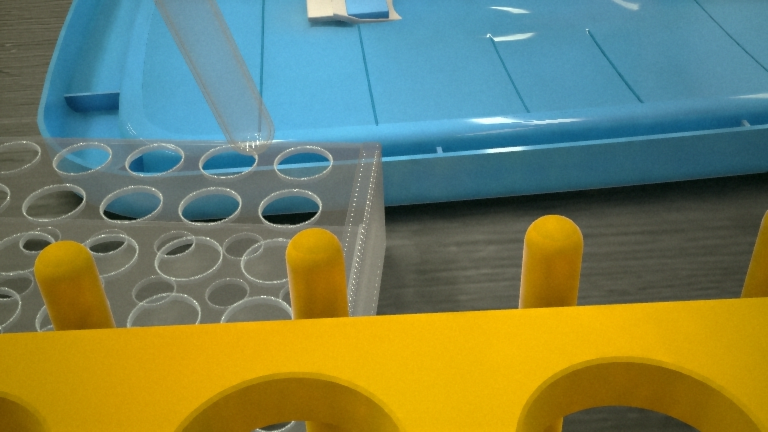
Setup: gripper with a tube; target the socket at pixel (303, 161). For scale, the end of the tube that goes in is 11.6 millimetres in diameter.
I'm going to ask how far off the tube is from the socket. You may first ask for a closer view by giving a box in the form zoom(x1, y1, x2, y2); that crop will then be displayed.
zoom(130, 0, 370, 240)
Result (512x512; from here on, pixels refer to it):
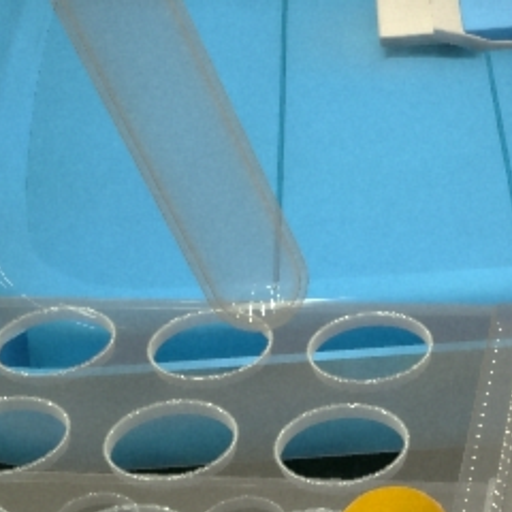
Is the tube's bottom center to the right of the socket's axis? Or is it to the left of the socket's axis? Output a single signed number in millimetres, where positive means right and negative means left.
-10
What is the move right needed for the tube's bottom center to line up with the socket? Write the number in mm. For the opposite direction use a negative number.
10
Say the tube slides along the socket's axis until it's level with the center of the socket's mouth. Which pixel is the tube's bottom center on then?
(282, 363)
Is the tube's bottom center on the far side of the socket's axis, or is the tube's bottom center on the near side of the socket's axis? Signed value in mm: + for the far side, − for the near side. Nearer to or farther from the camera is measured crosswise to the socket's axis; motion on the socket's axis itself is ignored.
-2
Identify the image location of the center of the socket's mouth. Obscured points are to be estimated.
(369, 345)
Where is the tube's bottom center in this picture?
(276, 320)
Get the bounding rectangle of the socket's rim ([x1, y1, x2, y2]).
[310, 313, 428, 379]
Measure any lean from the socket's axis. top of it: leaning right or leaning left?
left
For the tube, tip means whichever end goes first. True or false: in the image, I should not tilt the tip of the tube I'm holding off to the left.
False
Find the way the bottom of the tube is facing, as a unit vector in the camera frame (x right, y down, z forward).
[0.31, 0.74, 0.60]
